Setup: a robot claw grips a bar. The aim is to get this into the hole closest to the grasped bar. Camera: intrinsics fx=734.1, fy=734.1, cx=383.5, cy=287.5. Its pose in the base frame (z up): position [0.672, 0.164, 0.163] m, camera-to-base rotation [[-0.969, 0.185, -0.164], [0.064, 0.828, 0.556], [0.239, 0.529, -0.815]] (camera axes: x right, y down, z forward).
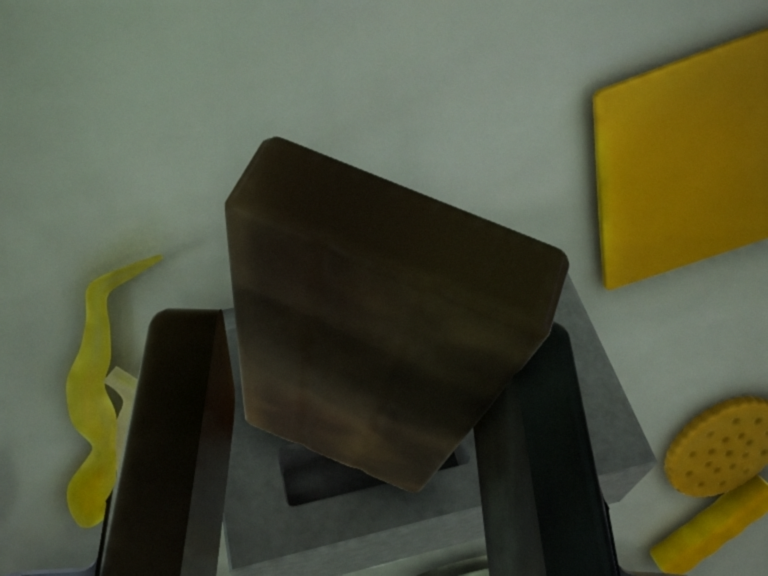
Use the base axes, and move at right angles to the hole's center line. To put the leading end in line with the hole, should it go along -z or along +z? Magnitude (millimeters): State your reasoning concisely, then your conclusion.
Move right ≈ 5.8 mm, along [-0.98, 0.08, 0.20]
Move farther from the camera ≈ -1.4 mm, along [-0.22, -0.39, -0.89]
z: 5.8 × 0.2 + -1.4 × -0.89 = 2.4 mm
Answer: +z, 2.4 mm

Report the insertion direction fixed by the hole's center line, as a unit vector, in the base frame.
[-0.01, 0.92, -0.40]

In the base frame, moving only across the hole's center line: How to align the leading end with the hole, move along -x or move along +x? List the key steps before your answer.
Move right ≈ 5.8 mm, along [-0.98, 0.08, 0.20]
Move farther from the camera ≈ -1.4 mm, along [-0.22, -0.39, -0.89]
x: 5.8 × -0.98 + -1.4 × -0.22 = -5.4 mm
Answer: -x

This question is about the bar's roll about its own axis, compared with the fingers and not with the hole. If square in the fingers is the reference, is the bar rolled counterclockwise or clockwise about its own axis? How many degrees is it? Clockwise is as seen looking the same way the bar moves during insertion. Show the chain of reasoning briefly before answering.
Across its leading end, its midline runs from (255,397) to (427,470)
Square in the fingers, that would run from (246,430) to (432,436)
So it's rolled about 21° clockwise
Answer: clockwise, 21°

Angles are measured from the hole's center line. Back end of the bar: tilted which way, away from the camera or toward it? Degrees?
Toward the camera, 5°

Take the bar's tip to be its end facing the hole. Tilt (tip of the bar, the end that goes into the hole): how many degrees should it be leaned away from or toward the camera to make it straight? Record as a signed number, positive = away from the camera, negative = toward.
-5°

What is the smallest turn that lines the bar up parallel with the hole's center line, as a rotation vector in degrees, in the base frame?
[7, 2, 4]

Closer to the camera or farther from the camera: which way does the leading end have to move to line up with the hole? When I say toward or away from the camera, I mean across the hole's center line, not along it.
closer

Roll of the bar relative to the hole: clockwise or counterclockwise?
clockwise

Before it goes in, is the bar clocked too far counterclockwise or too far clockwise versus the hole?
clockwise

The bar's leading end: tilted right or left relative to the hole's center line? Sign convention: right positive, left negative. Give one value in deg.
-6
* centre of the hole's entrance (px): (374,455)
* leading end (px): (340,433)
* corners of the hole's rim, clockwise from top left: (276,447), (453,406), (472,462), (287,508)
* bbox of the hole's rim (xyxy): [276, 406, 472, 508]
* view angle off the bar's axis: 17°
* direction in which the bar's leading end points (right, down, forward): [-0.13, 0.46, 0.88]
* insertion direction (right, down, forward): [-0.03, 0.54, 0.84]

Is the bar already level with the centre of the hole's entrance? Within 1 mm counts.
no
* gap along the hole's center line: 7.1 mm
